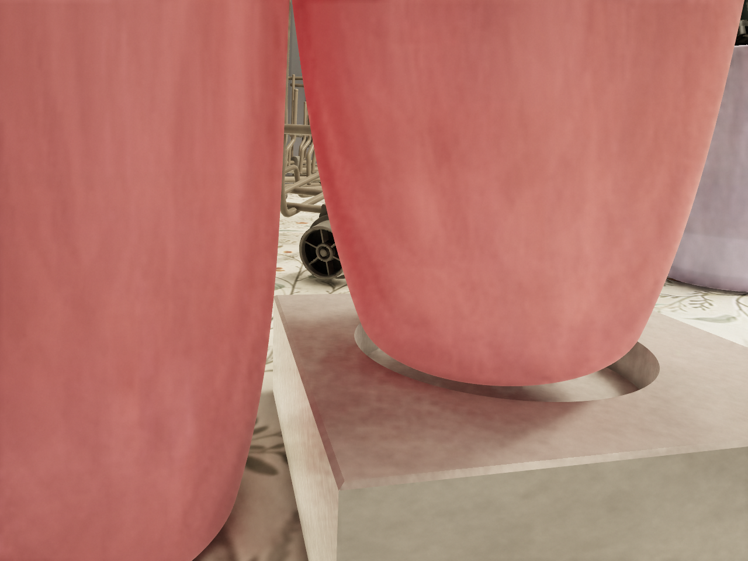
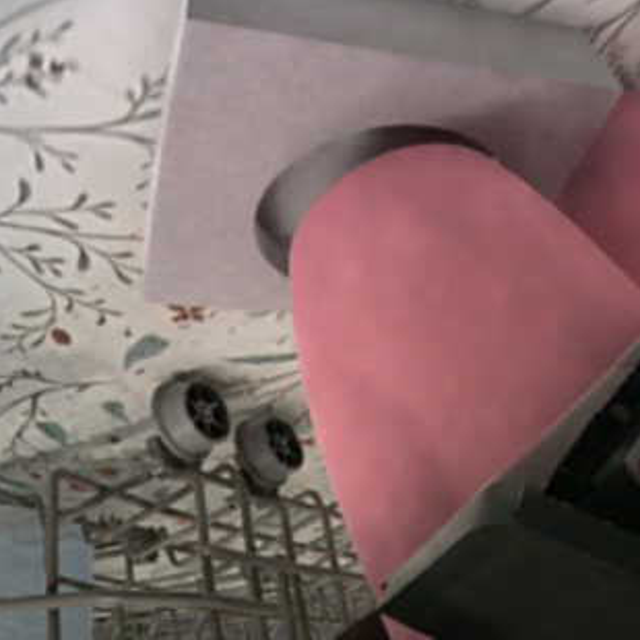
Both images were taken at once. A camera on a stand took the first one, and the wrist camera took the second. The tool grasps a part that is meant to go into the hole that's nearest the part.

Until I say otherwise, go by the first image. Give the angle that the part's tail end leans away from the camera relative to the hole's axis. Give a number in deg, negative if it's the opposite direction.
-10

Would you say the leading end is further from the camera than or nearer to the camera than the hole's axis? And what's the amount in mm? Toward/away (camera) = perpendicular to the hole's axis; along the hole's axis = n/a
3 mm nearer

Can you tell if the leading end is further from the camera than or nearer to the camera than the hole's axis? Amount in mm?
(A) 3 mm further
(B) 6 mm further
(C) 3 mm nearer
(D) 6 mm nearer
C

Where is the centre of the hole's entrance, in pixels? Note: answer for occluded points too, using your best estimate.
(499, 339)

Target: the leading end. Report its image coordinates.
(494, 323)

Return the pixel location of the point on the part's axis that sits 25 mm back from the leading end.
(497, 212)

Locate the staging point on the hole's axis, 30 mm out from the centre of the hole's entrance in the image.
(512, 207)

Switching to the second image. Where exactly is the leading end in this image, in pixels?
(399, 229)

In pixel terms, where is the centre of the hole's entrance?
(383, 219)

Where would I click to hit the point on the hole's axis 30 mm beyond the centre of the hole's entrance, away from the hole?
(409, 317)

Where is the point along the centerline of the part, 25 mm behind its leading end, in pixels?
(439, 302)

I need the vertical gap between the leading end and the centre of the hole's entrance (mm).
5

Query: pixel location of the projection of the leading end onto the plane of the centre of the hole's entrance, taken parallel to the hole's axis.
(395, 215)

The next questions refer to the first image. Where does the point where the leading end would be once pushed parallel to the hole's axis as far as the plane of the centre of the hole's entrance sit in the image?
(492, 343)

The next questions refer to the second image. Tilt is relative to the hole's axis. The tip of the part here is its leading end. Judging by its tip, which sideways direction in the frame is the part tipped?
Left

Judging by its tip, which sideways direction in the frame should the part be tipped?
Right
